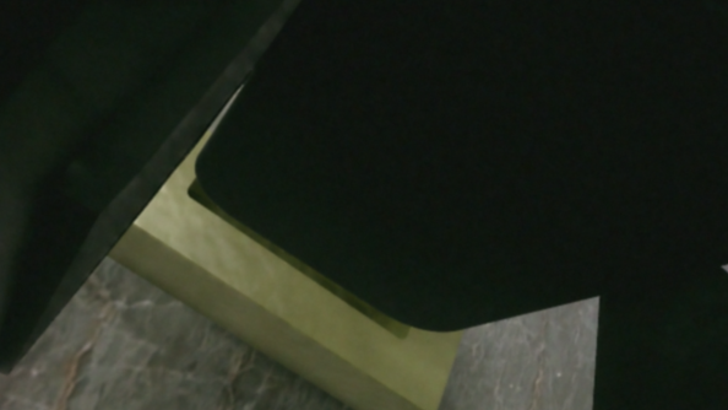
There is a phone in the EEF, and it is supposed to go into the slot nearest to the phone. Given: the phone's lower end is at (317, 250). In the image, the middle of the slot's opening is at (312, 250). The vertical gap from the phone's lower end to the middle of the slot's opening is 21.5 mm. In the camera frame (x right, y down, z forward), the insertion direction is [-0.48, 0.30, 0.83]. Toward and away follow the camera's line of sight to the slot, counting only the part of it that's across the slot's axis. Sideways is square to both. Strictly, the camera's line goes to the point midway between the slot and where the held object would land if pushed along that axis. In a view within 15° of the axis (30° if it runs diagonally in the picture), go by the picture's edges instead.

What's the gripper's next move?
Move the phone 0.011 m away from the viewer. Then push it straight in.
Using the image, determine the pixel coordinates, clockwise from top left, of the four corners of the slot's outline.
(213, 151), (421, 298), (404, 342), (184, 193)
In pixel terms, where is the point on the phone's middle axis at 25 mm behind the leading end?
(365, 220)
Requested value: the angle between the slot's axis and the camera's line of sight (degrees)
30
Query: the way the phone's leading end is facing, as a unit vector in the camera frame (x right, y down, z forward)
[-0.47, 0.31, 0.83]
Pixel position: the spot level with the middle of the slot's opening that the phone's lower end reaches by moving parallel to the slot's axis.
(285, 268)
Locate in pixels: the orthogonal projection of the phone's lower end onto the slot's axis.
(346, 230)
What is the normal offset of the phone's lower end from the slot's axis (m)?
0.011
